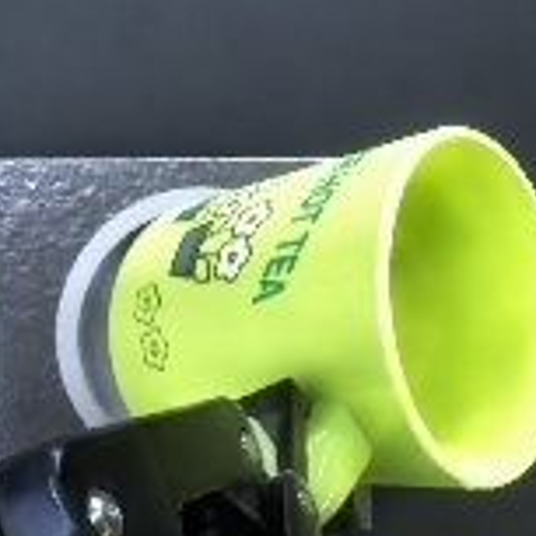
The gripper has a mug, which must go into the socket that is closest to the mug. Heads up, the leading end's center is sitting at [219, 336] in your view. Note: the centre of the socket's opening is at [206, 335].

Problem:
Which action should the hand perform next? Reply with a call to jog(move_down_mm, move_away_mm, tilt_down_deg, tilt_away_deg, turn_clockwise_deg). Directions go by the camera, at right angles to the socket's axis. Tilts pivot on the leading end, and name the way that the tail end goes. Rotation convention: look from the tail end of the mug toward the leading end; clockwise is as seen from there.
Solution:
jog(0.8, 1.2, 13, -23, 0)
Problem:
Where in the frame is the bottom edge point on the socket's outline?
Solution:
[176, 459]
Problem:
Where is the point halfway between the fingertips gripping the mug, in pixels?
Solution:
[283, 447]
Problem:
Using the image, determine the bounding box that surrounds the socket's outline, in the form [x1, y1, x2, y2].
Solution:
[78, 208, 324, 460]
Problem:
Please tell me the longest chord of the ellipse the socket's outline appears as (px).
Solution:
253
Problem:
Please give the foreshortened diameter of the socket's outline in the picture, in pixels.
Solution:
245
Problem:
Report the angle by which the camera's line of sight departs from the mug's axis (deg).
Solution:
42
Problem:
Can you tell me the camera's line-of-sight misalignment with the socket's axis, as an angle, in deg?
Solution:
16
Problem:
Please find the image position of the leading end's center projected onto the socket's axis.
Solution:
[222, 339]
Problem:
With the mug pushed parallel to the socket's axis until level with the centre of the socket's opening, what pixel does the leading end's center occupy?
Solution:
[203, 332]
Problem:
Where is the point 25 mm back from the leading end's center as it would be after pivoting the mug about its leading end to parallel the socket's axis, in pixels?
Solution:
[244, 342]
